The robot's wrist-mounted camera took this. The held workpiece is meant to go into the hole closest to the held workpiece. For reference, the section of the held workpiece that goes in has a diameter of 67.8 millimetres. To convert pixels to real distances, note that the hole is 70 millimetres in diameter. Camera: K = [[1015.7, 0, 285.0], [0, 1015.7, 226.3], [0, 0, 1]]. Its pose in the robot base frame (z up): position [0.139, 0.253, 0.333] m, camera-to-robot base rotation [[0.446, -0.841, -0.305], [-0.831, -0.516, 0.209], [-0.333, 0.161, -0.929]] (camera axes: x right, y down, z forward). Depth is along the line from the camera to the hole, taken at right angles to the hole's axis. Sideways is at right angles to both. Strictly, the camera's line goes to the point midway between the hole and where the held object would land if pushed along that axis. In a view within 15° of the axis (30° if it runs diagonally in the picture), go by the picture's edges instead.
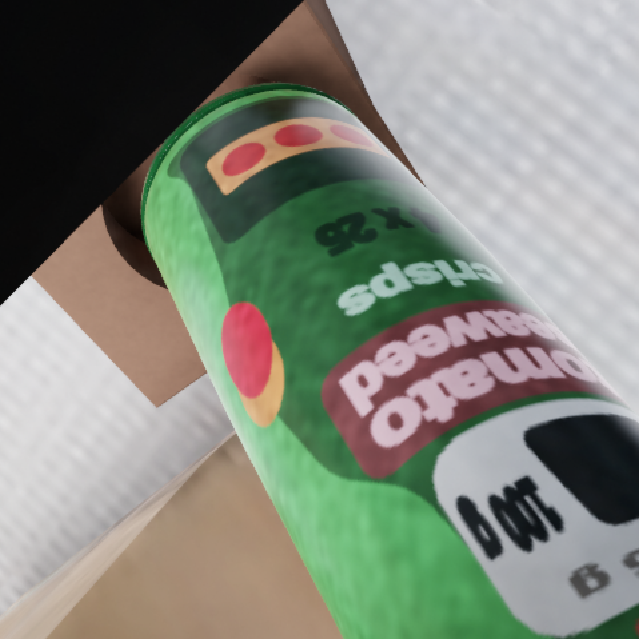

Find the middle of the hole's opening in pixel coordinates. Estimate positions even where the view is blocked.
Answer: (223, 190)

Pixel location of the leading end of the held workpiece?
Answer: (258, 193)

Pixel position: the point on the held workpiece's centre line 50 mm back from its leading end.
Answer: (327, 293)

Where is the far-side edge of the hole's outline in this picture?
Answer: (273, 282)

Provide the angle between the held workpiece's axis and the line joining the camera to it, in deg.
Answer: 35°

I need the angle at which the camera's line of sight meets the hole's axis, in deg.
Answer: 25°

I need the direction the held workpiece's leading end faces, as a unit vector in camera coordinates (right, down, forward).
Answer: [-0.34, -0.50, 0.80]

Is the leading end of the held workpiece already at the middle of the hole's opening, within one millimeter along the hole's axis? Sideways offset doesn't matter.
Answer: no

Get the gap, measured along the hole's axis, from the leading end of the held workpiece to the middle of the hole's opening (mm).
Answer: 13.4 mm

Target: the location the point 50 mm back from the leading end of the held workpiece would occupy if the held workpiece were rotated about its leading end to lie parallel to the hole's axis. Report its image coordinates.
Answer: (305, 275)

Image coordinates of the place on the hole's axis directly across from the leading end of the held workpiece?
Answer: (232, 209)

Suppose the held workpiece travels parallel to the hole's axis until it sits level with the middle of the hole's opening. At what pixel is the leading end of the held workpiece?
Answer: (248, 175)

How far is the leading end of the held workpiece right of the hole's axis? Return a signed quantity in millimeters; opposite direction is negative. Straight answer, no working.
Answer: 8.4

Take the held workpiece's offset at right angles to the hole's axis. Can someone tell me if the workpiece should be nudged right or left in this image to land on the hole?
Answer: It should be nudged left.

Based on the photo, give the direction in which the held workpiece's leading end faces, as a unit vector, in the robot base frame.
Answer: [0.02, 0.71, -0.70]

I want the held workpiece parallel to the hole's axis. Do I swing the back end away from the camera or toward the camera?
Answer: toward

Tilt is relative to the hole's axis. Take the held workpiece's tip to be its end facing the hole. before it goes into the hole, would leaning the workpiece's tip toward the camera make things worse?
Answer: yes

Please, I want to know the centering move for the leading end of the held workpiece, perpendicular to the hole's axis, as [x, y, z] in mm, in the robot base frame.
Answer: [-6.9, 3.8, 3.0]
